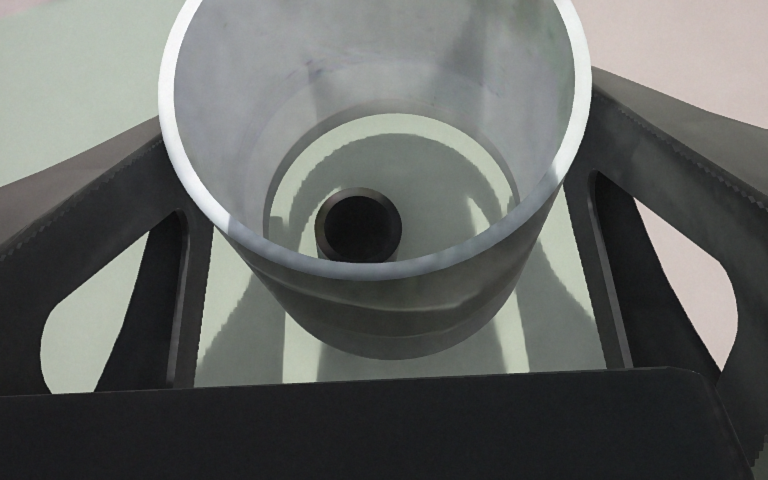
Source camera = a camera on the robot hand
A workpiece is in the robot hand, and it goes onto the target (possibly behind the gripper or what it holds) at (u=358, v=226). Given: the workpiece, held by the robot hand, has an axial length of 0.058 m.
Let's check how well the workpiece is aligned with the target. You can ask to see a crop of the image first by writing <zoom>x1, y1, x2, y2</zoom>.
<zoom>220, 10, 580, 370</zoom>
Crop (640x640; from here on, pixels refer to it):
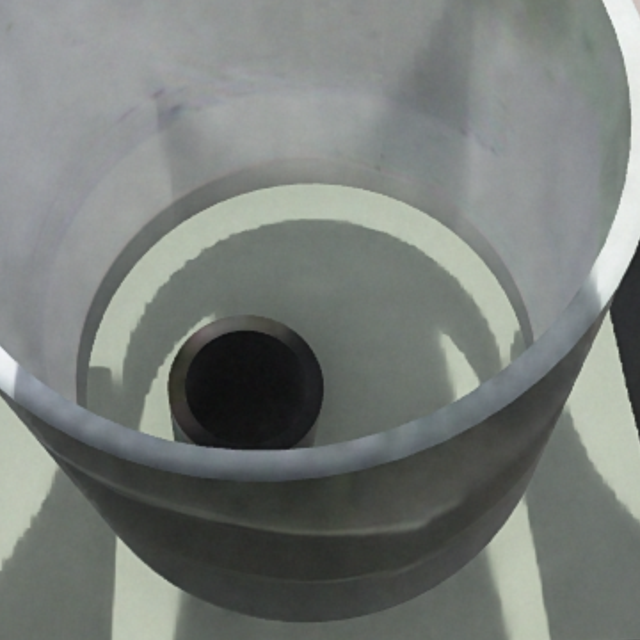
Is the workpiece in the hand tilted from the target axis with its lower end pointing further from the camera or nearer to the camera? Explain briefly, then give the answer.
If it were straight, the workpiece would be seen about 21° from end-on
It's seen about 20° from end-on
Its top leans 21 - 20 = 1° nearer to the camera, so its lower end points further from the camera
Answer: further
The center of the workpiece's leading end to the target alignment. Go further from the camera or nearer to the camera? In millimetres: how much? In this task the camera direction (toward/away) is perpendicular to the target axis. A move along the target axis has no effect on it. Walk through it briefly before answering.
Lower end at (306, 383), target at (245, 385)
Gap along the axis ≈ 3.4 mm
Pushed straight on, it lands at (304, 393)
Its miss has a component of 2.8 px nearer to the camera
Scale that way ≈ 8.15 px/mm
Offset = 2.8 / 8.15 = 0.3 mm
Answer: further, 0.3 mm
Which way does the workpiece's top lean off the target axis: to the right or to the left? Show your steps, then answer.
Lower end at (306, 383)
50 mm back along its center line: (276, 164)
If it were straight, that would be at (342, 154)
The difference has a component of 64.3 px to the left
At about 13.16 px/mm, that's 64.3 / 13.16 = 4.9 mm
Its top leans asin(4.9 / 50) = 6° that way, so its lower end points to the right
Answer: left
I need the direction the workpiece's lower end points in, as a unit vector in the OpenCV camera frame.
[0.06, 0.31, 0.95]
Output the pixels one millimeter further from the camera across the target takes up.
8.2
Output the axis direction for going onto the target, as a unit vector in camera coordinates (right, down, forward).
[-0.04, 0.33, 0.94]
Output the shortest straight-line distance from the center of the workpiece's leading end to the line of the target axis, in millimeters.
6.9 mm
